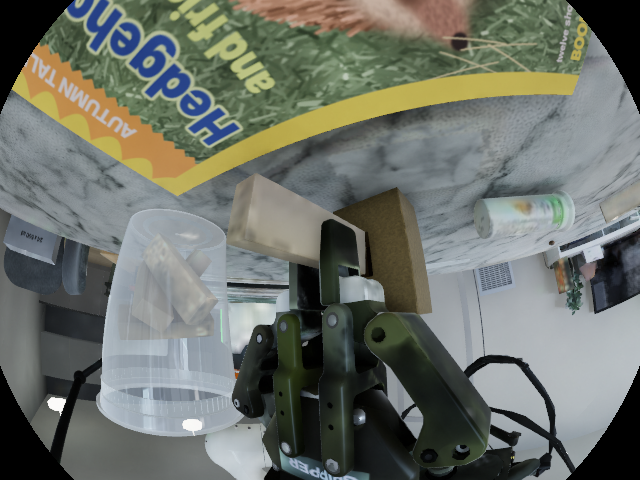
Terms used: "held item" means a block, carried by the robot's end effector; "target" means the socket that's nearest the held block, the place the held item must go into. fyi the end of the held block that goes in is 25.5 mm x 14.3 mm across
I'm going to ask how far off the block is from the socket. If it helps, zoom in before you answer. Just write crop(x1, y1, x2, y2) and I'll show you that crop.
crop(210, 130, 410, 330)
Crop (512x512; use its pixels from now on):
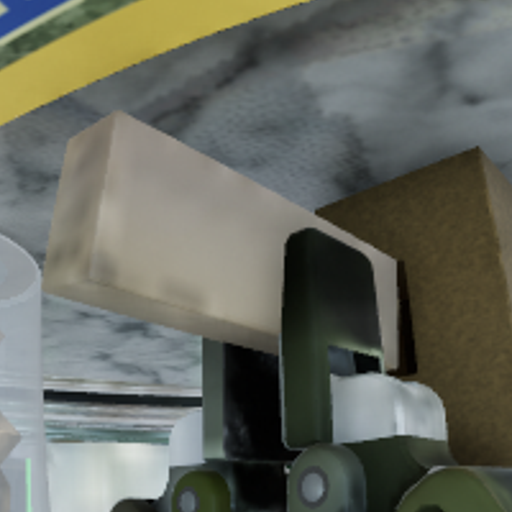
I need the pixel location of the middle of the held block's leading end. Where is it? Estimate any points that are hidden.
[371, 317]
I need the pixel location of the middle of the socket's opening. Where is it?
[380, 321]
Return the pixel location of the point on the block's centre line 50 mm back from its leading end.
[206, 252]
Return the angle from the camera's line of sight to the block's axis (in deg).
35°
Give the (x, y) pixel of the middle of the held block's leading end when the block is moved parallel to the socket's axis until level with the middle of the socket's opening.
[375, 318]
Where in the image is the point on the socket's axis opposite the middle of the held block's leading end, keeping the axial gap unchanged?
[377, 320]
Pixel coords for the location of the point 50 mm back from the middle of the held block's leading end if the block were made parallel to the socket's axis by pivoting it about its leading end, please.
[211, 253]
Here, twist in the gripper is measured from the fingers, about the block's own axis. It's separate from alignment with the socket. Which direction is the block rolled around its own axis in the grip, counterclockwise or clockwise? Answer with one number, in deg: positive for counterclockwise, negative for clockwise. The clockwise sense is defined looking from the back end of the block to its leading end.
-7
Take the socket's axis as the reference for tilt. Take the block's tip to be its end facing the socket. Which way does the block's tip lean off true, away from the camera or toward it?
Toward
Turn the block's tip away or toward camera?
away
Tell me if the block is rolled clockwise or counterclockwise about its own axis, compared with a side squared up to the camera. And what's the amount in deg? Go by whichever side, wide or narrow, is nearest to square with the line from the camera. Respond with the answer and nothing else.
counterclockwise, 26°
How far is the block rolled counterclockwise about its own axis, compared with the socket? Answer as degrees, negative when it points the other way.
-6
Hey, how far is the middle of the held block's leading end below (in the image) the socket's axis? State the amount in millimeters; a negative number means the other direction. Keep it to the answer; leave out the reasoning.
-0.2
